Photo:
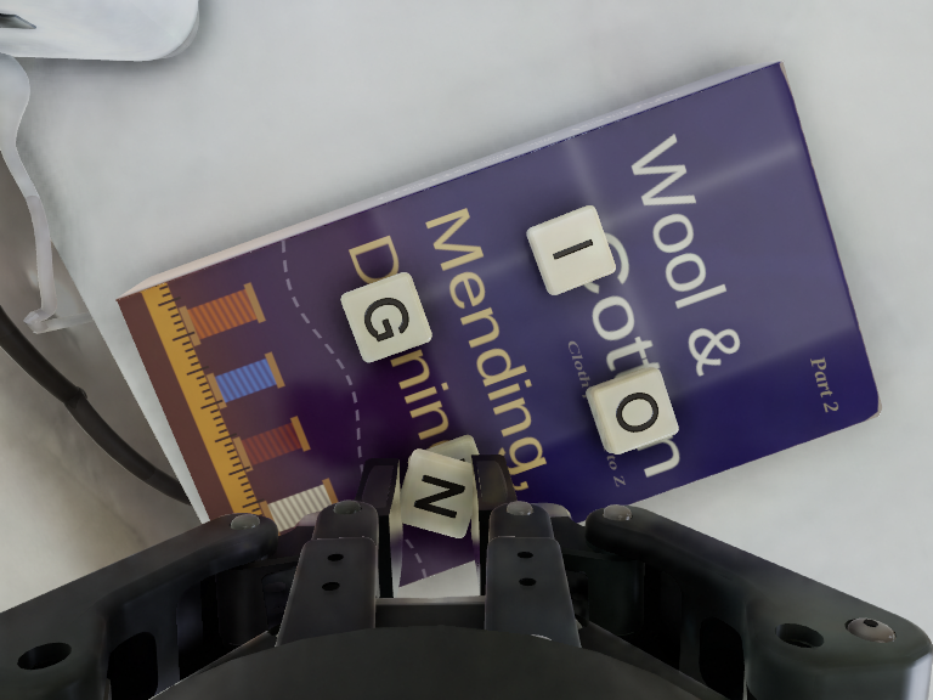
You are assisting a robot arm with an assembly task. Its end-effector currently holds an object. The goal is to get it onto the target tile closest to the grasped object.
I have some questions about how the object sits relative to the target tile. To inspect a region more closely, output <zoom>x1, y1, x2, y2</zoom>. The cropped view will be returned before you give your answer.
<zoom>370, 360, 590, 580</zoom>
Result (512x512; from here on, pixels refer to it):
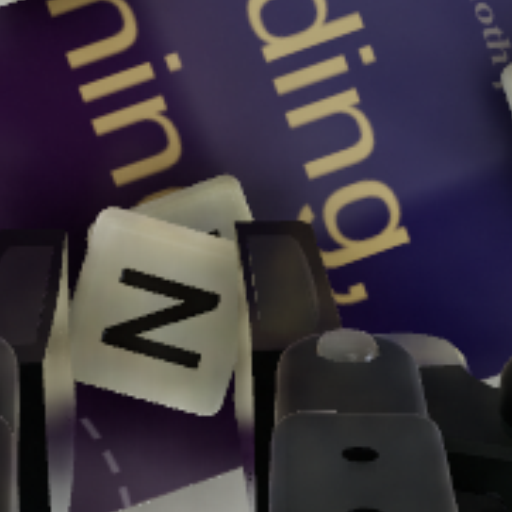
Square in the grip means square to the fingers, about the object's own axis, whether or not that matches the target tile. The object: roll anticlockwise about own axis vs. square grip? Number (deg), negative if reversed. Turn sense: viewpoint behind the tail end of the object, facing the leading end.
-18
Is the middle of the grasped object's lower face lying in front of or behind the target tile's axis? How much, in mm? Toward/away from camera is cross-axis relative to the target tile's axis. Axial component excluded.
in front, 0.5 mm
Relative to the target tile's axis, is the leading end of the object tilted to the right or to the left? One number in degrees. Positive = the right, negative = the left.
0
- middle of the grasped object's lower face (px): [159, 305]
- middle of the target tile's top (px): [187, 281]
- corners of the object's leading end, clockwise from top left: [101, 202], [267, 249], [216, 407], [52, 361]
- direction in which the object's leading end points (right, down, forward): [-0.04, -0.14, 0.99]
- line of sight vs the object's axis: 19°
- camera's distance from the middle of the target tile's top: 19.7 cm
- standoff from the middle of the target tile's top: 10.0 mm
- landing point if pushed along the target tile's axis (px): [159, 278]
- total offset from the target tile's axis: 3.3 mm
